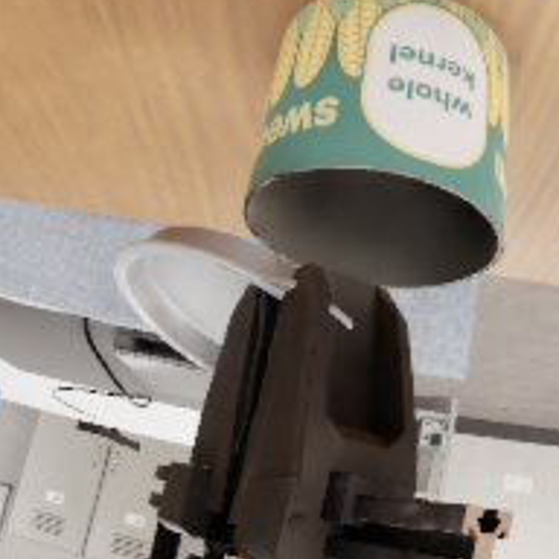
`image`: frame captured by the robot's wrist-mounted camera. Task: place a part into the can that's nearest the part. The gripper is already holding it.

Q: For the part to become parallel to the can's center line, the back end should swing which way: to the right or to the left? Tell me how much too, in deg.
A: 15 degrees right

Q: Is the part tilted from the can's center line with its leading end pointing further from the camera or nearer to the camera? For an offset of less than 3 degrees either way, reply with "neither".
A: Further

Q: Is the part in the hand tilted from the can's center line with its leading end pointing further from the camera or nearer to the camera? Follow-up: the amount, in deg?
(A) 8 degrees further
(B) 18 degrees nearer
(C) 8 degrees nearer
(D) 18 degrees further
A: A

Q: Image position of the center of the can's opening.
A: (371, 235)

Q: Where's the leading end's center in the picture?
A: (254, 309)

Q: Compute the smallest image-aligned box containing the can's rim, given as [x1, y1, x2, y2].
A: [249, 167, 497, 284]

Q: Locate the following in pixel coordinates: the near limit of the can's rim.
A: (393, 172)

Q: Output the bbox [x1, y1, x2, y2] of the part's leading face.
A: [145, 225, 372, 378]

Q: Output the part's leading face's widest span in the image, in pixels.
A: 255

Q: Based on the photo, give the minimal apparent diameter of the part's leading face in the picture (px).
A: 102

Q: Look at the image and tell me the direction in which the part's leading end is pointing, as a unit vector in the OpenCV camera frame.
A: [0.47, -0.76, 0.46]

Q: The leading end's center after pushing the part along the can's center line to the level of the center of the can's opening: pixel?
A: (274, 217)
